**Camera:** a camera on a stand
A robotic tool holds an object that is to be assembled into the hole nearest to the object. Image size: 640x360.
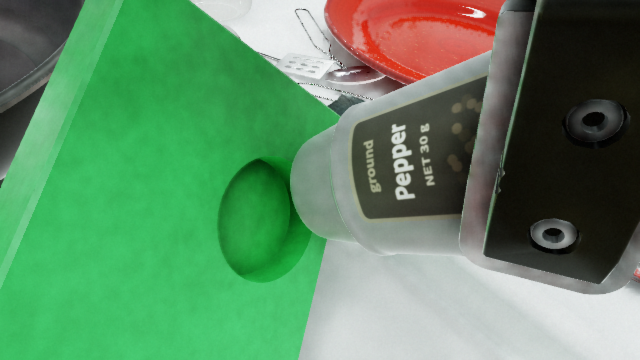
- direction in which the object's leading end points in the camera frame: [-0.77, 0.15, 0.62]
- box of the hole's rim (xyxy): [217, 156, 314, 282]

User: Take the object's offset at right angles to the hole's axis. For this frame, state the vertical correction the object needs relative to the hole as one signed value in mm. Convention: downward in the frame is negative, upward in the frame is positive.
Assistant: -10 mm

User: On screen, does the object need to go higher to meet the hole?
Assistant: No
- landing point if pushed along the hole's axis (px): (294, 187)

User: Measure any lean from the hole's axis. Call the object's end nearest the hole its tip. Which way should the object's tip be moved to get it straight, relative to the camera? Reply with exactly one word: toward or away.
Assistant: away

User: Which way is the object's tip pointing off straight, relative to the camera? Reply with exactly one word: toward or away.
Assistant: toward

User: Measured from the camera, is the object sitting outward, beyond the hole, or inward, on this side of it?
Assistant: Outward

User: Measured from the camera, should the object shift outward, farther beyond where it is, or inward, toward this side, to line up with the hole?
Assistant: Inward
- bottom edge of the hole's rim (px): (264, 282)
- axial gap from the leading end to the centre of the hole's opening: 9 mm
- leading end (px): (317, 189)
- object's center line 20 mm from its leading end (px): (377, 178)
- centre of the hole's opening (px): (271, 219)
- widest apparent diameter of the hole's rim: 128 px
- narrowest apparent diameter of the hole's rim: 95 px
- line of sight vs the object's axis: 51°
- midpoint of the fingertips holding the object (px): (534, 186)
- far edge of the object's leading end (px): (343, 193)

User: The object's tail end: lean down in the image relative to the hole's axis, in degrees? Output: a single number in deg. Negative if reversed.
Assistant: -11

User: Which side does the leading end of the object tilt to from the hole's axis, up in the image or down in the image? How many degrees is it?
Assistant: 11° down
